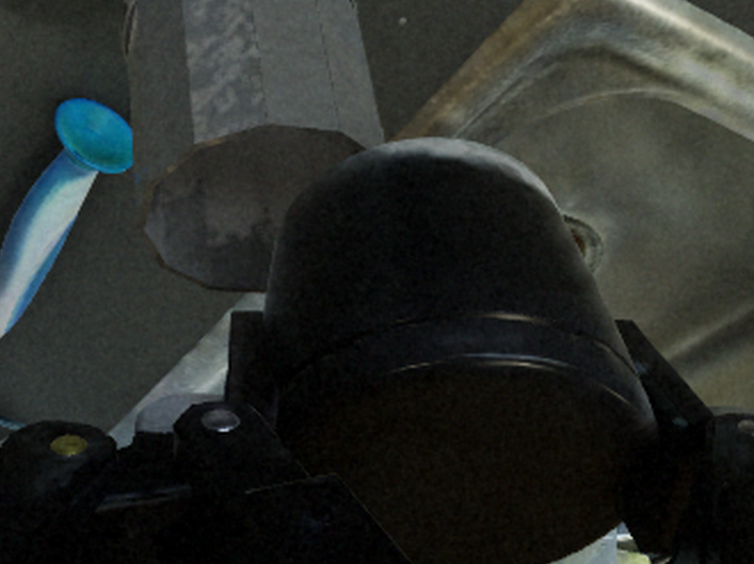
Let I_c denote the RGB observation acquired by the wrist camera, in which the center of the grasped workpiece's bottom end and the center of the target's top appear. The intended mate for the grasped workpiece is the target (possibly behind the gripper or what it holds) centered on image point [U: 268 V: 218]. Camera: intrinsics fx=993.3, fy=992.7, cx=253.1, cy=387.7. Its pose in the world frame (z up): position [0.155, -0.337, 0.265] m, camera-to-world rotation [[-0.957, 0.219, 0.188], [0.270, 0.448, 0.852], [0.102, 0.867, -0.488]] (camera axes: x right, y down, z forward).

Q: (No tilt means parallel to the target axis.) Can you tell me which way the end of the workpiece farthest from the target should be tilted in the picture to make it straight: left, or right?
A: Right
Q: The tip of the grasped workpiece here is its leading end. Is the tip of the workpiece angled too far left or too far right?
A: Too far right
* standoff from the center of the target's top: 14.2 mm
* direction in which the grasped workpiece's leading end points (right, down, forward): [0.01, -0.77, 0.64]
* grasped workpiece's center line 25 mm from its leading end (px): (428, 356)
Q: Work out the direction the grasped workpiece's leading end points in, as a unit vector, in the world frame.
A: [-0.06, 0.20, -0.98]
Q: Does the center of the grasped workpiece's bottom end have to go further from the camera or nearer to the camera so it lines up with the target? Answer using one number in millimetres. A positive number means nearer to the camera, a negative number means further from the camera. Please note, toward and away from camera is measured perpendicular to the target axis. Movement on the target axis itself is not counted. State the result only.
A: -0.5
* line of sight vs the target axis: 51°
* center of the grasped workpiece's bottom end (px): (414, 251)
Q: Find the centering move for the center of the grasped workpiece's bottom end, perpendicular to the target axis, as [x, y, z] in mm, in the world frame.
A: [25.0, -1.7, 0.0]
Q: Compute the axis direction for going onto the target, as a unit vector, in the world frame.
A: [0.00, 0.00, -1.00]
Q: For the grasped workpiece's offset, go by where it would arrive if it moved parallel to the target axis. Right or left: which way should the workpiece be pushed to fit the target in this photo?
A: It should be pushed to the left.
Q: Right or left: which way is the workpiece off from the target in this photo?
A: It's off to the right.
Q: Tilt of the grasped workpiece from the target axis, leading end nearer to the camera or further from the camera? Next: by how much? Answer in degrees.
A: 11° further
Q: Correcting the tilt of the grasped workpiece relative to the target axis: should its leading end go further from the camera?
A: no
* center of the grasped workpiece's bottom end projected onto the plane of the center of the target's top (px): (400, 190)
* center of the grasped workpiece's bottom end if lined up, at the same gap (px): (277, 279)
